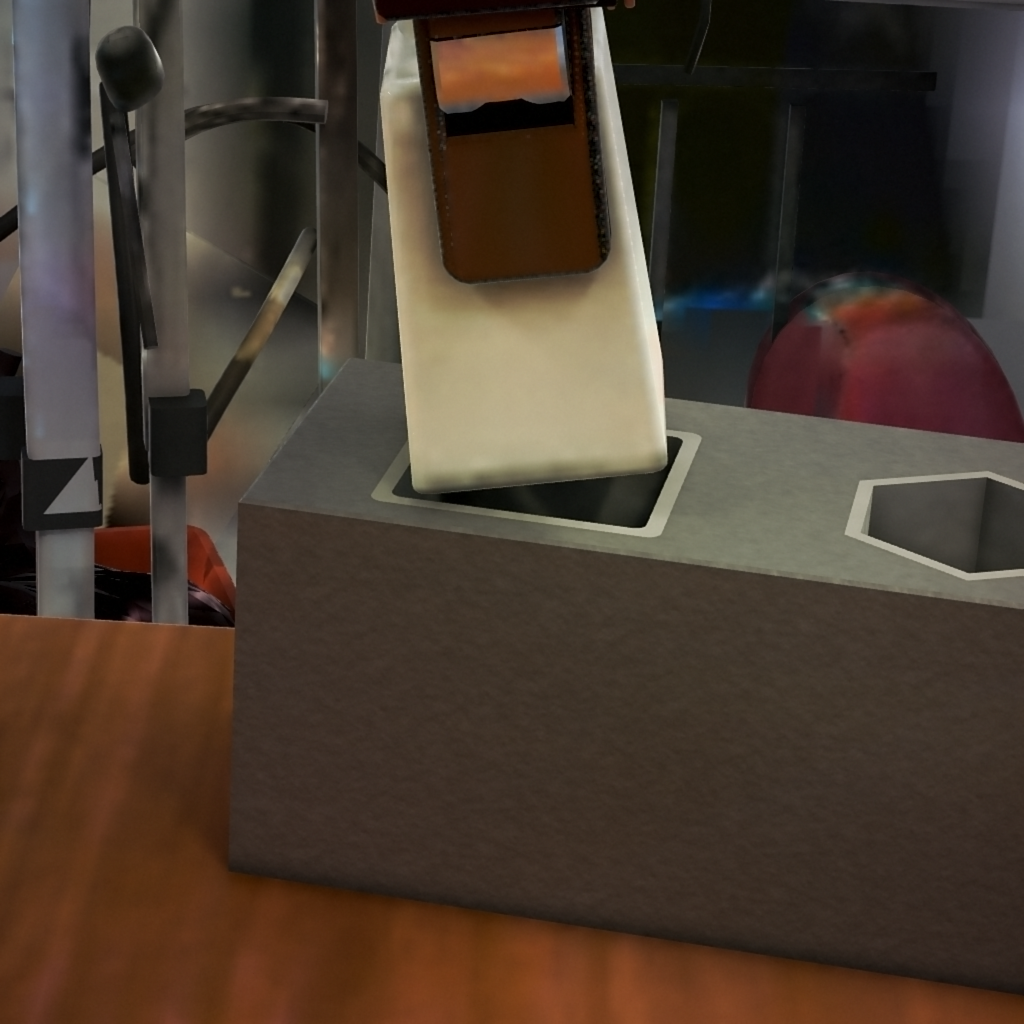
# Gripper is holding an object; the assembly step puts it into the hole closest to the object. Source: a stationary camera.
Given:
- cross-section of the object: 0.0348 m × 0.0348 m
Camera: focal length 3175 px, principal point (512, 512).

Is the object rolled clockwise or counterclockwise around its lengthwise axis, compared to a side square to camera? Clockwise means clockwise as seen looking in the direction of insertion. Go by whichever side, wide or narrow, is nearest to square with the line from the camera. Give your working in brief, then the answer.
Across its leading end, its midline runs from (419, 442) to (666, 418)
Square to the camera, that would run from (419, 446) to (665, 414)
So it's rolled about 4° clockwise
Answer: Clockwise

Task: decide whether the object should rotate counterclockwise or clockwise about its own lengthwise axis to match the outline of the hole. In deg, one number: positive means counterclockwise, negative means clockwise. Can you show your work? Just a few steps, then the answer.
Across its leading end, its midline runs from (419, 442) to (666, 418)
Matched to the hole, that would run from (422, 432) to (664, 428)
So it's rolled about 10° counterclockwise
Answer: -10

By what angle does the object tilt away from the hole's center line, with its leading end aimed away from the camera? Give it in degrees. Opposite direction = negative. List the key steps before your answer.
Leading end at (542, 430)
10 mm back along its center line: (534, 365)
If it were straight, that would be at (546, 363)
The difference has a component of 2.1 px toward the camera
At about 2.49 px/mm, that's 2.1 / 2.49 = 0.8 mm
Its top leans asin(0.8 / 10) = 5° that way, so its leading end points away from the camera
Answer: 5

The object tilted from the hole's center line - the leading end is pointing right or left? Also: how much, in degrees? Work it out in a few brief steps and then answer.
Leading end at (542, 430)
10 mm back along its center line: (534, 365)
If it were straight, that would be at (546, 363)
The difference has a component of 12.5 px left
At about 7.21 px/mm, that's 12.5 / 7.21 = 1.7 mm
Its top leans asin(1.7 / 10) = 10° that way, so its leading end points right
Answer: 10 degrees right

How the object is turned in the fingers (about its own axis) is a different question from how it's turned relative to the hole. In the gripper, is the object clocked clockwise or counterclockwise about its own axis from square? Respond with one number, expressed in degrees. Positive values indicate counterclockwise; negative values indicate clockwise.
-1
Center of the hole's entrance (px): (541, 465)
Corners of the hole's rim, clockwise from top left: (446, 407), (684, 438), (644, 529), (389, 495)
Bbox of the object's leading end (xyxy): [413, 365, 668, 499]
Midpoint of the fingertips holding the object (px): (533, 220)
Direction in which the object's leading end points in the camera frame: [0.12, 0.88, 0.46]
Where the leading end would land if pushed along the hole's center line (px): (540, 464)
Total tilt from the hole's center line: 11 degrees
